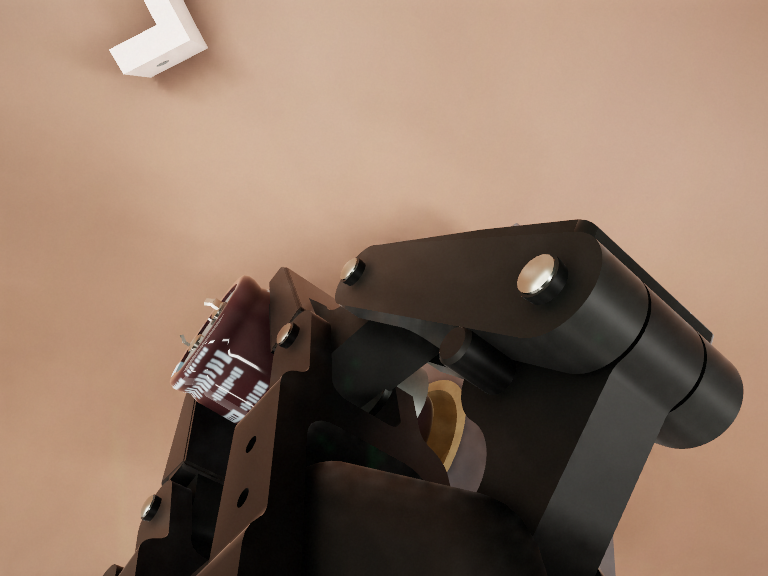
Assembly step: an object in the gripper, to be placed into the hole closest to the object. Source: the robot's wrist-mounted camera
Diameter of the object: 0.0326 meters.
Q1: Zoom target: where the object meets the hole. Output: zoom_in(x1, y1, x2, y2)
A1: zoom_in(110, 166, 520, 576)
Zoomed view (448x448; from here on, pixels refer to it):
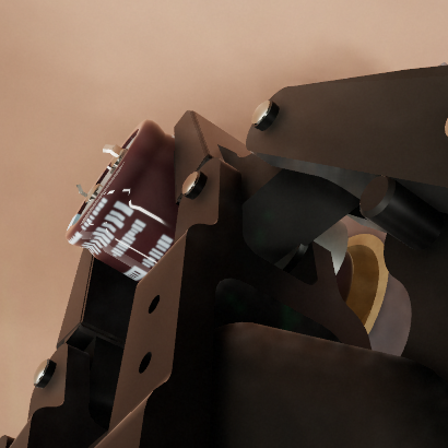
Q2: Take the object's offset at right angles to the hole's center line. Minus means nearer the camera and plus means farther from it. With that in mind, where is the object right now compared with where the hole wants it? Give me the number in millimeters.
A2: +3.3 mm
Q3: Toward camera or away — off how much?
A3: 3.3 mm away from the camera.
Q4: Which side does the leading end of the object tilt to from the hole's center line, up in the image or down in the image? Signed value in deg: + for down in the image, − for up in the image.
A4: -1
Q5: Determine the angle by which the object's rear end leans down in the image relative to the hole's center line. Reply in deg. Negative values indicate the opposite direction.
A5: +1
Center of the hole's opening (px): (326,312)
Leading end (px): (313,304)
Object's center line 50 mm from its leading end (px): (145,200)
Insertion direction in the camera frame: [0.78, 0.57, 0.27]
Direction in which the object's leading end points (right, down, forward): [0.78, 0.56, 0.28]
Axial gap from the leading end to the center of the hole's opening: 0.0023 m
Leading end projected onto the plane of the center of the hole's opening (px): (320,309)
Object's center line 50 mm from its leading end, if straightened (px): (147,197)
